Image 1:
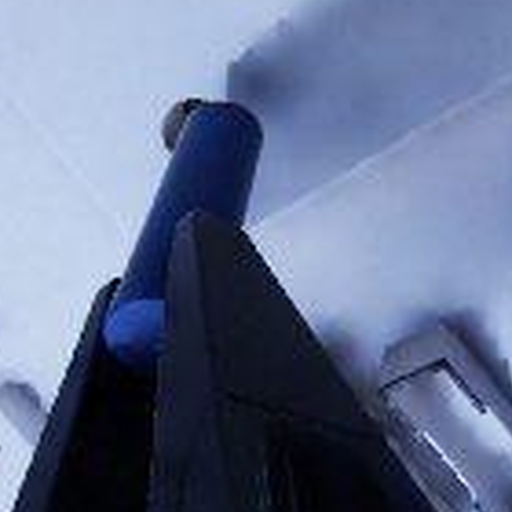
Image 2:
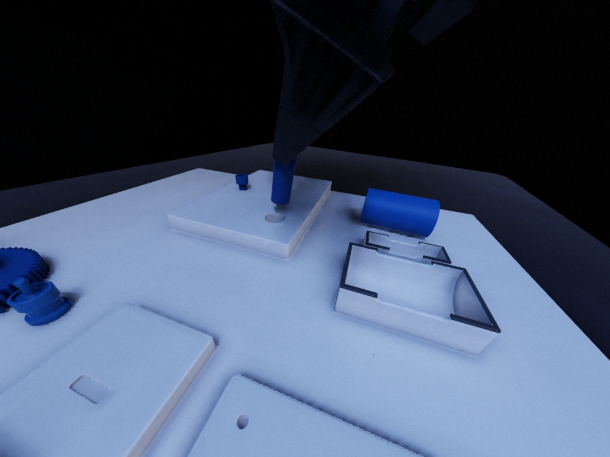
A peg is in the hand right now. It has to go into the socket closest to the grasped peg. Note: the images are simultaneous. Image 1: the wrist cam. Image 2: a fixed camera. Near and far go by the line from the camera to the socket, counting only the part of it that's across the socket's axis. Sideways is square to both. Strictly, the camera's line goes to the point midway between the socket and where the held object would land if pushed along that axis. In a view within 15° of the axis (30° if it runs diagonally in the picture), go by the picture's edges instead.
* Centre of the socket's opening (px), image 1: [199, 134]
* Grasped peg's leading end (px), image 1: [223, 133]
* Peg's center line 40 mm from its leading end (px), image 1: [173, 290]
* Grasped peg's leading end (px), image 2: [280, 200]
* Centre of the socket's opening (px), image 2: [275, 217]
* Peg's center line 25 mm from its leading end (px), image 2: [283, 172]
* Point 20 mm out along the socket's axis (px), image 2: [274, 194]
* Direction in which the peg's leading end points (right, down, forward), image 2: [-0.18, 0.80, 0.57]
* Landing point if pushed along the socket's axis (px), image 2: [280, 212]
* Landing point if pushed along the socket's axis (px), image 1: [237, 109]

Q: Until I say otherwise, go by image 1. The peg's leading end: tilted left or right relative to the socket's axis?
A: Left

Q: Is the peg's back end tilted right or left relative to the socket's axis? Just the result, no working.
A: Right

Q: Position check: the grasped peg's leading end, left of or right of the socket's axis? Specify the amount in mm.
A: Right, 4.2 mm

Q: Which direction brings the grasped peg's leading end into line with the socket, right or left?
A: Left

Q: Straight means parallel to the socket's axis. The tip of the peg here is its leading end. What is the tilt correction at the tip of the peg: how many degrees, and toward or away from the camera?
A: 4° away from the camera

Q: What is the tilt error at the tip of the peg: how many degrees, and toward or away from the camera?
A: 4° toward the camera

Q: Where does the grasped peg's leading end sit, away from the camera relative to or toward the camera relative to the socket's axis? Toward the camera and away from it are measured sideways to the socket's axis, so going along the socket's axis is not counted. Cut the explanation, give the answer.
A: Toward
